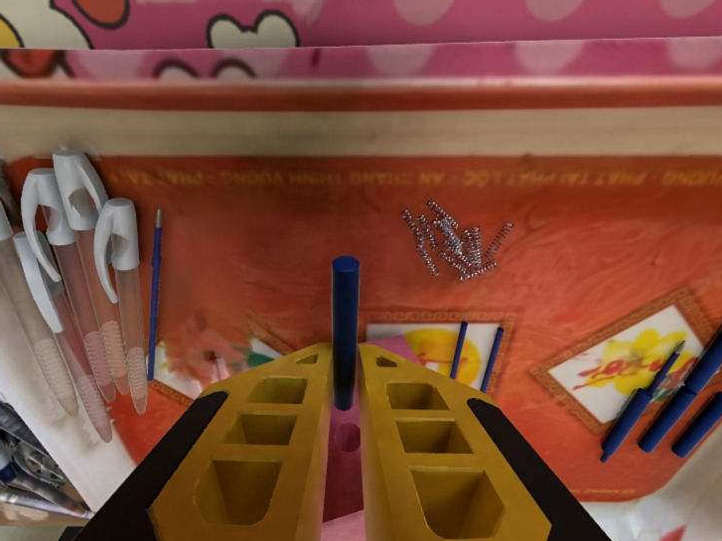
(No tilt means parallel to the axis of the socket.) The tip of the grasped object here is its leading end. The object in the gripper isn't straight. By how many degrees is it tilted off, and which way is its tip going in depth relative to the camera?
4°, tip away from the camera
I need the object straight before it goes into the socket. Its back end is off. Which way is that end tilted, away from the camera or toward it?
Toward the camera.
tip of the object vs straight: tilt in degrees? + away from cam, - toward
+4°
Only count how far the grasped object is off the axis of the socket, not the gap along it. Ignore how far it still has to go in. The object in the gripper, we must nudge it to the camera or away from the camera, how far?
Away from the camera, 3 mm.
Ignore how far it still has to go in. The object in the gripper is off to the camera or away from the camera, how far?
To the camera, 3 mm.
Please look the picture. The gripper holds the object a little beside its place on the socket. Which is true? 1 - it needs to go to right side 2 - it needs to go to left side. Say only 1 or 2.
1
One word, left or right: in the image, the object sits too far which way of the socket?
left
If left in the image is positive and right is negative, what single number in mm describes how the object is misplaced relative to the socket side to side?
+2 mm
